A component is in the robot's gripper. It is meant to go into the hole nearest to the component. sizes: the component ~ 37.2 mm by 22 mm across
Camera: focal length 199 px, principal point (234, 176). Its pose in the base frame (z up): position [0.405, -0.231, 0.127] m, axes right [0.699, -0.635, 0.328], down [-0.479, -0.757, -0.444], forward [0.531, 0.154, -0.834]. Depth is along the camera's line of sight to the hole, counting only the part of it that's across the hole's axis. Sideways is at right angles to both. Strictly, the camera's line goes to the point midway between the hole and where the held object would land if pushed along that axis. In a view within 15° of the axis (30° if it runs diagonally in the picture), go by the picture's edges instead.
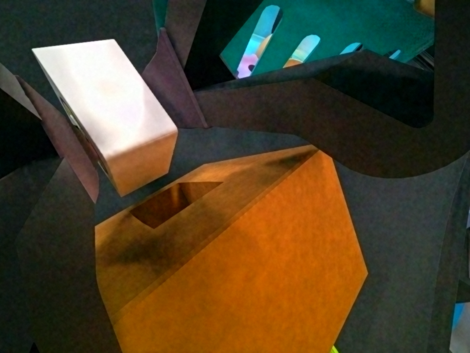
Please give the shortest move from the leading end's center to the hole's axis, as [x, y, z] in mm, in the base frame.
[-0.2, -4.1, 7.8]
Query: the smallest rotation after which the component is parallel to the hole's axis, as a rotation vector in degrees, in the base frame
[22, 0, 1]
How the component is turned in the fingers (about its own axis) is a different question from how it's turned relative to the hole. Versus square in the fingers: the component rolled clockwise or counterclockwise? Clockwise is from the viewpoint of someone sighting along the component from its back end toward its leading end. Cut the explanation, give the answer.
counterclockwise
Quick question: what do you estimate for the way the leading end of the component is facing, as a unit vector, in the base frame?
[-0.02, -0.99, -0.11]
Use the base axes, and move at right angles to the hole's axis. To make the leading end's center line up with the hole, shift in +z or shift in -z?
+z
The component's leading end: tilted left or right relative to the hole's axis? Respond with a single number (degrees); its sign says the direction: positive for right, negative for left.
4
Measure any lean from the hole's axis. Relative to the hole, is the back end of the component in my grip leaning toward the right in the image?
No
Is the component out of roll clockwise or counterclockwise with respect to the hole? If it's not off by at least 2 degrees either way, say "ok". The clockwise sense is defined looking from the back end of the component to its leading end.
ok
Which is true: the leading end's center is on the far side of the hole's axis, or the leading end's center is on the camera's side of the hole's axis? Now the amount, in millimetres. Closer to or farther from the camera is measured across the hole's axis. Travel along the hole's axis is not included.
far side, 8.6 mm
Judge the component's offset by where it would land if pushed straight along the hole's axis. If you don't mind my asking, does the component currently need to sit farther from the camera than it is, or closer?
closer
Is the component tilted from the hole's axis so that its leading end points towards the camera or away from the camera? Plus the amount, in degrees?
towards, 21 degrees
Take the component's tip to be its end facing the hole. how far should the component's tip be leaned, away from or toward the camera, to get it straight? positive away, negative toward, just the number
+21°
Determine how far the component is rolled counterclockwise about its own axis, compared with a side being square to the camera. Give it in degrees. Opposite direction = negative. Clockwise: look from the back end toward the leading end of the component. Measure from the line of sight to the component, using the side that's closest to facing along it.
12
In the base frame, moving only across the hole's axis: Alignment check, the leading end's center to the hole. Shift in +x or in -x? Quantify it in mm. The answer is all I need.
-x, 0.2 mm
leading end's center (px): (146, 169)
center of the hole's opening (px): (169, 198)
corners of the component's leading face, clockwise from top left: (105, 160), (179, 129), (168, 173), (121, 198)
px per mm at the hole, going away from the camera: 0.6
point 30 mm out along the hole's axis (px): (120, 112)
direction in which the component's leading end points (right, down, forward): [0.58, 0.81, -0.07]
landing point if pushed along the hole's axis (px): (162, 197)
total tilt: 22 degrees
